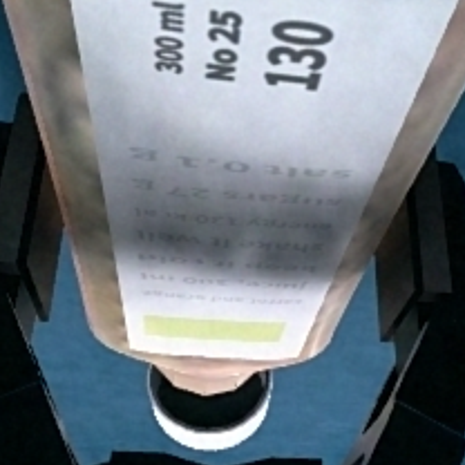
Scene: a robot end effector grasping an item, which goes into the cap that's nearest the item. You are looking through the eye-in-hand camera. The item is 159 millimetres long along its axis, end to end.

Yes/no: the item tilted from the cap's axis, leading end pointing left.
yes

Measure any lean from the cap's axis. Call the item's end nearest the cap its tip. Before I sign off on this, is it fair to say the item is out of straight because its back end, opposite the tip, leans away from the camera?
No

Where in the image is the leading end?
(207, 339)

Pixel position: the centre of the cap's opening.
(209, 376)

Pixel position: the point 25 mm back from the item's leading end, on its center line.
(211, 305)

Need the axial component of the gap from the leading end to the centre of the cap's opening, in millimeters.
20.9 mm

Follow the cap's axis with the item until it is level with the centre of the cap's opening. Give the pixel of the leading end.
(209, 371)
